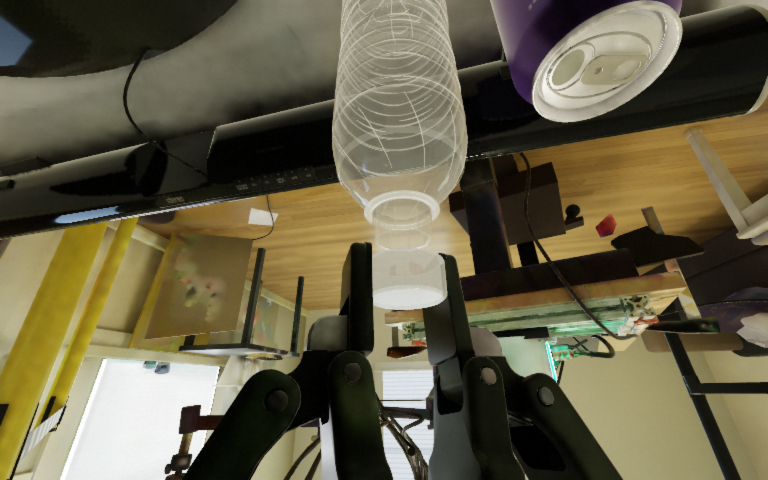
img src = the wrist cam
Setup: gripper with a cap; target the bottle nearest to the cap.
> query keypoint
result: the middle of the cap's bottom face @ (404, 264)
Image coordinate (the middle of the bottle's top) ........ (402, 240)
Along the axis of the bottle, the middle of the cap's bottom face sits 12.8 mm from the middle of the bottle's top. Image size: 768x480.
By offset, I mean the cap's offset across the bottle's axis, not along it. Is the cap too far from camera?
No

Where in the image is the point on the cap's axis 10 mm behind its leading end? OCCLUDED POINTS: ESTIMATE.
(405, 290)

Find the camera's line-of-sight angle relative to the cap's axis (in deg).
67.8°

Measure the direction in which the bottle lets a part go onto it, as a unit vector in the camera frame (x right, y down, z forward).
[-0.01, -0.91, 0.42]

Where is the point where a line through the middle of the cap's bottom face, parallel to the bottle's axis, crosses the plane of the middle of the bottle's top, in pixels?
(403, 233)

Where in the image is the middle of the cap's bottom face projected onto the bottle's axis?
(403, 270)

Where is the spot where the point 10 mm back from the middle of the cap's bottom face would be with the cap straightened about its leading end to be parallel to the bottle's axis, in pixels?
(405, 290)
